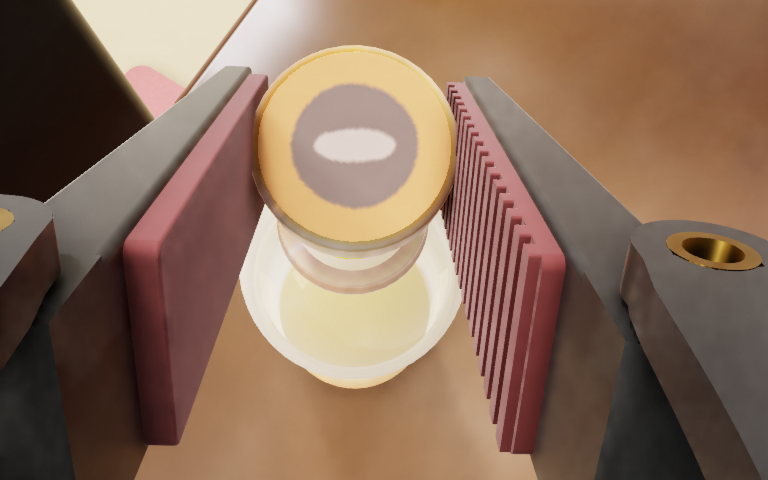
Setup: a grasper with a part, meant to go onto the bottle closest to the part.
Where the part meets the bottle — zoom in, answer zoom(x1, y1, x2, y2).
zoom(160, 60, 510, 410)
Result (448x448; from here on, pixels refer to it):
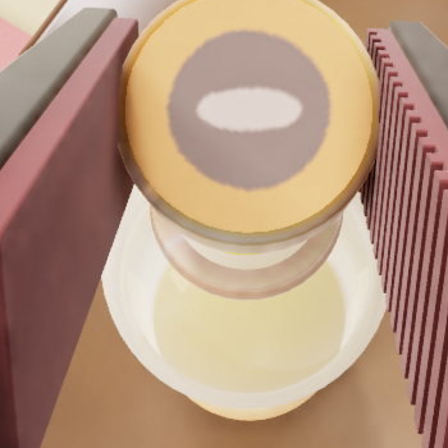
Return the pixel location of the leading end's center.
(249, 131)
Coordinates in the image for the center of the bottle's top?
(247, 195)
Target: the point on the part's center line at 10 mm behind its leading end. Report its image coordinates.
(249, 115)
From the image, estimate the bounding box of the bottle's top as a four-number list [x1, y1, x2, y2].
[151, 106, 341, 288]
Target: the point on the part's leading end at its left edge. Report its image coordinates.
(126, 132)
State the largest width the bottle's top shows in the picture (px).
191 px
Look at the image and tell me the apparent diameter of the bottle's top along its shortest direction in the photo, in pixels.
182 px
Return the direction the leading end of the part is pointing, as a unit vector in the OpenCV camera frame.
[-0.04, 0.09, 1.00]
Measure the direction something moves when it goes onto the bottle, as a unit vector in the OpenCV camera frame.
[-0.04, 0.23, 0.97]
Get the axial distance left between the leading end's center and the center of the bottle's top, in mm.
37.7 mm
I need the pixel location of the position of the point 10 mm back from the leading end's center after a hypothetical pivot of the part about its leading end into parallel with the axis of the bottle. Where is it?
(249, 104)
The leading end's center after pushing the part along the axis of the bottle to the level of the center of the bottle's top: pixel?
(249, 205)
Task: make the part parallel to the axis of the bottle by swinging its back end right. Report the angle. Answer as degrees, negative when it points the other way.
+0.1
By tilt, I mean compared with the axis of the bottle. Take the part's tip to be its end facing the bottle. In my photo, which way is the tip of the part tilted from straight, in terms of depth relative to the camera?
Away from the camera
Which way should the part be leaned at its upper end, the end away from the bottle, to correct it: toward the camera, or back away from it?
Back away from it
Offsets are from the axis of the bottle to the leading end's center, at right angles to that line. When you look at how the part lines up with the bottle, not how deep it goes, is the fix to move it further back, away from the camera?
Yes
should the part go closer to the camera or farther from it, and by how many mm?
farther from the camera, 1.9 mm
